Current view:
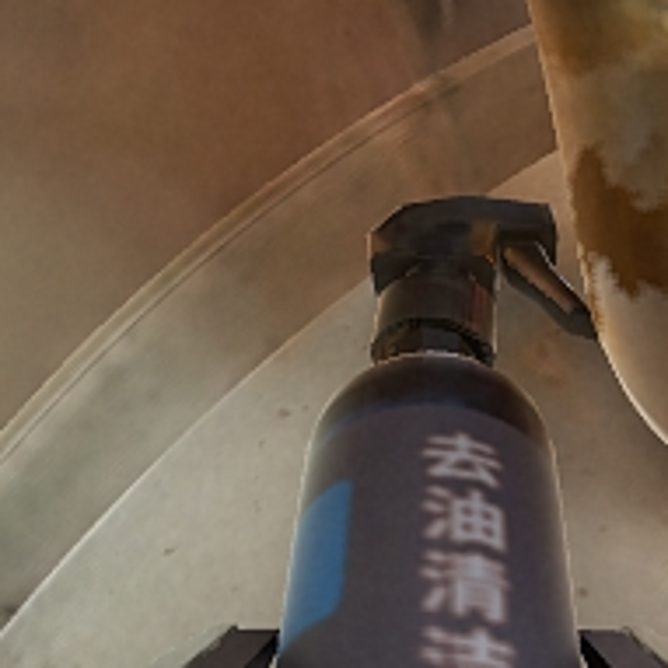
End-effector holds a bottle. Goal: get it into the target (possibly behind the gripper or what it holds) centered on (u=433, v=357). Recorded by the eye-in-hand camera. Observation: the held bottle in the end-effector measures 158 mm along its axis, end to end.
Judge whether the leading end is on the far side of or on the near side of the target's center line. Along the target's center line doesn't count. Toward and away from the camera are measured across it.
Near side
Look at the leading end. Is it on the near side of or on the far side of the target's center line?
Near side
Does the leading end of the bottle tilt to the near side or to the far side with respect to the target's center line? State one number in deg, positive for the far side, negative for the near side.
16
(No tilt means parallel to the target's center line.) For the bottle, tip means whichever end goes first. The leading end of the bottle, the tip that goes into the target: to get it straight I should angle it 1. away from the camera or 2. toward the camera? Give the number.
2
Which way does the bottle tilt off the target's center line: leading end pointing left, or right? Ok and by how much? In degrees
Left, 3°
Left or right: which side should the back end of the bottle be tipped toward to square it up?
Left
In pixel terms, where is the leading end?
(431, 363)
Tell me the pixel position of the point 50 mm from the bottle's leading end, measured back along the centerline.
(429, 511)
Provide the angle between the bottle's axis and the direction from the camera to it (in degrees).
35°
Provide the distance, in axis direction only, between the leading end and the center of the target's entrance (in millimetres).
5 mm
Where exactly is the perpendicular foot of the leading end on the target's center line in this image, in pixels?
(431, 373)
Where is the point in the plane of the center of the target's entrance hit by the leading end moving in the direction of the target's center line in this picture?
(433, 346)
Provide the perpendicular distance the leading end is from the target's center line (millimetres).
4 mm
